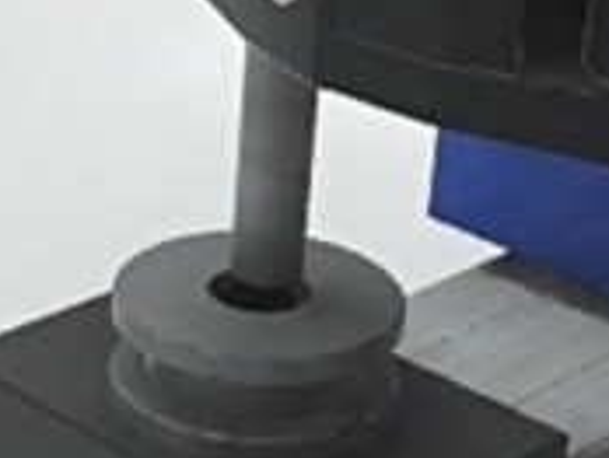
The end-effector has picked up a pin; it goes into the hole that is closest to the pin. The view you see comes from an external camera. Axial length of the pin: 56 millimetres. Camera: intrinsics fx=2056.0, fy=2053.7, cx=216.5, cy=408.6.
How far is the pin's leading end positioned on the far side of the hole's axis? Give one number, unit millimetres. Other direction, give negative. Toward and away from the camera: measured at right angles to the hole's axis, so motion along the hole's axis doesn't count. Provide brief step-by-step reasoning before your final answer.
Leading end at [265, 279], hole at [259, 289]
Gap along the axis ≈ 1.0 mm
Pushed straight in, it lands at [264, 291]
Its miss has a component of 1.4 px nearer to the camera
Scale that way ≈ 5.38 px/mm
Offset = 1.4 / 5.38 = 0.3 mm
Final answer: -0.3
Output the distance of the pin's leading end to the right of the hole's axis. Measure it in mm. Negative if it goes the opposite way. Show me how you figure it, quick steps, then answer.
Leading end at [265, 279], hole at [259, 289]
Gap along the axis ≈ 1.0 mm
Pushed straight in, it lands at [264, 291]
Its miss has a component of 5.1 px to the right
Scale that way ≈ 12.32 px/mm
Offset = 5.1 / 12.32 = 0.4 mm
Final answer: 0.4
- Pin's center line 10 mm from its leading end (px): [274, 165]
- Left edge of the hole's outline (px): [214, 286]
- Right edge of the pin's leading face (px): [302, 282]
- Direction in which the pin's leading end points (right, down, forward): [-0.06, 0.87, 0.49]
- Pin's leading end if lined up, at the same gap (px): [260, 278]
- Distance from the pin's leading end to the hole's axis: 0.5 mm
